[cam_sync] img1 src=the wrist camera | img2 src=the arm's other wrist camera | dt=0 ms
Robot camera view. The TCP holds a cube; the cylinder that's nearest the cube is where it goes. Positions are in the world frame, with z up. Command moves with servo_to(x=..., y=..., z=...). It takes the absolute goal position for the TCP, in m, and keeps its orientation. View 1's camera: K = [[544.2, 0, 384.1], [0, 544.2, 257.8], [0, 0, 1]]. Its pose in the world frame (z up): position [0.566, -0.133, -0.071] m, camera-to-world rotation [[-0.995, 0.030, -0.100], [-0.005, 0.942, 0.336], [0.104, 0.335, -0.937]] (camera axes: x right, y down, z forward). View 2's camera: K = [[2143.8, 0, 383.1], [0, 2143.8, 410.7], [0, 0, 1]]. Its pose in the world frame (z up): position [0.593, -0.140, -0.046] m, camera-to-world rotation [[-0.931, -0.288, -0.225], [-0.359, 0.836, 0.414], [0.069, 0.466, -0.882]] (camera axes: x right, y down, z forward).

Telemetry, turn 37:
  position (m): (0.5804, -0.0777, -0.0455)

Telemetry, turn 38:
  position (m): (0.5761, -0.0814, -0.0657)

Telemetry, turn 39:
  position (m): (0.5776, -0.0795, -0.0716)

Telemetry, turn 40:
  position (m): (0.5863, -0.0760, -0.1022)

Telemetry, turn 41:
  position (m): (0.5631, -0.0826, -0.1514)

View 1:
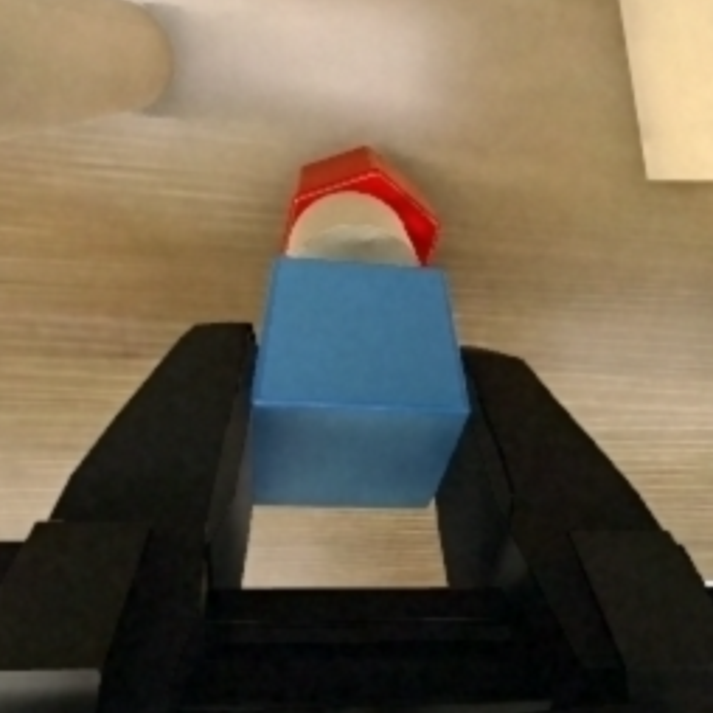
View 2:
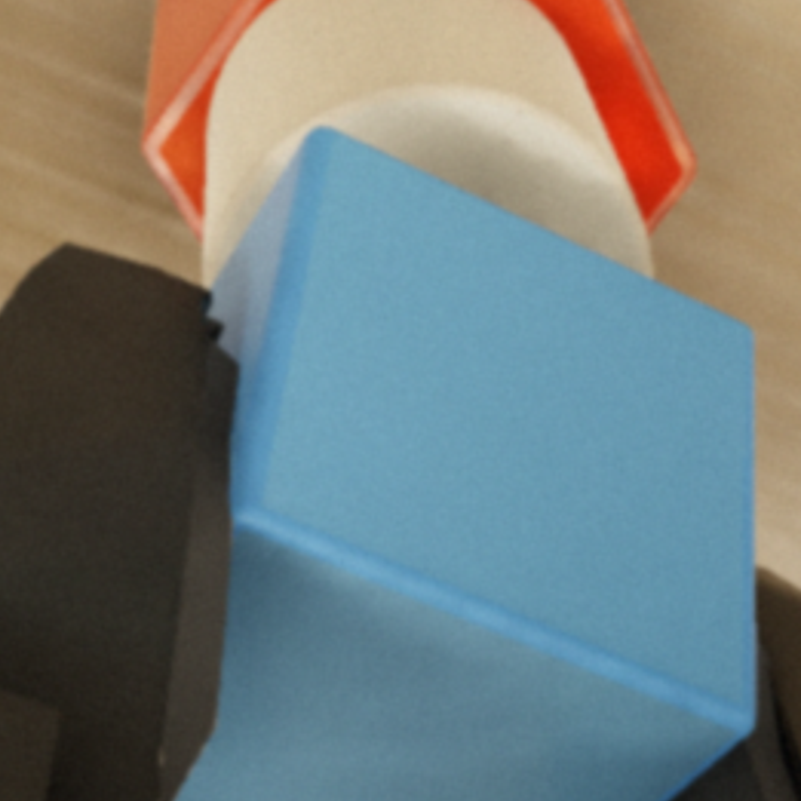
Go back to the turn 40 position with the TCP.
servo_to(x=0.5863, y=-0.0760, z=-0.1022)
